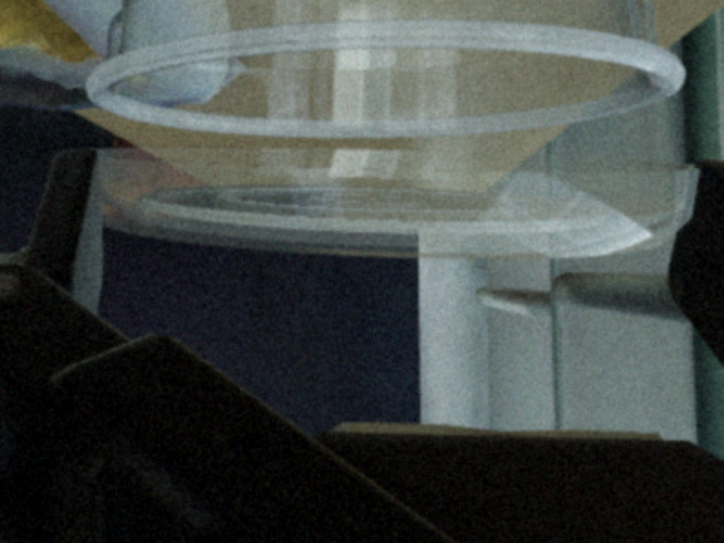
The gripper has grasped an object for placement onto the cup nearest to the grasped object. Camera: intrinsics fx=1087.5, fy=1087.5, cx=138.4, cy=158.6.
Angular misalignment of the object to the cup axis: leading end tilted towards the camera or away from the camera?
Towards
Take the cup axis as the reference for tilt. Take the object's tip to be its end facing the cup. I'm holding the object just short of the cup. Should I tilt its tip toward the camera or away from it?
Away from the camera.
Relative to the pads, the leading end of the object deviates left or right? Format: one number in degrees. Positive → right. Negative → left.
0
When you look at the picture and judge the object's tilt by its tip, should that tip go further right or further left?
The tip should go further left.
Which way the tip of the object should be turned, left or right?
It should be turned to the left.
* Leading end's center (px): (368,156)
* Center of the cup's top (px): (368,104)
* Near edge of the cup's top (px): (368,46)
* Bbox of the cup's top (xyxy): [85, 46, 683, 139]
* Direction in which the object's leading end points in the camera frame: [0.02, -1.00, -0.04]
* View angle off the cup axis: 81°
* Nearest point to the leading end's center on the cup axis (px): (368,157)
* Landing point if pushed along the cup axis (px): (367,103)
